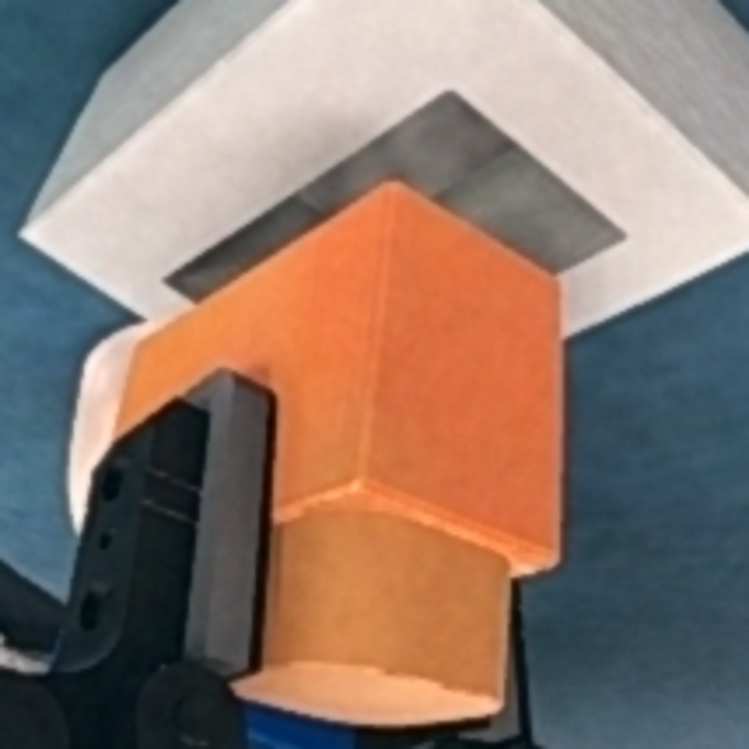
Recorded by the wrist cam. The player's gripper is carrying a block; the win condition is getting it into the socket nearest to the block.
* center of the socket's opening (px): (375, 264)
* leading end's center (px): (329, 320)
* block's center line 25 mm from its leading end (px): (306, 477)
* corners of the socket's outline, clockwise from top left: (159, 280), (450, 86), (630, 237), (322, 385)
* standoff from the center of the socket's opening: 10 mm
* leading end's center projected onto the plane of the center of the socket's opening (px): (343, 268)
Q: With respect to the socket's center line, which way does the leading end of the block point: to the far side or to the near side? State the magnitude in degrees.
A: 3° to the near side
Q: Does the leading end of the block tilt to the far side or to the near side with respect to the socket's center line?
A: near side
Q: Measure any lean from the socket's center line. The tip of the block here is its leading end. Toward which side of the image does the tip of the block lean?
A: Left
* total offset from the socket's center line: 5 mm
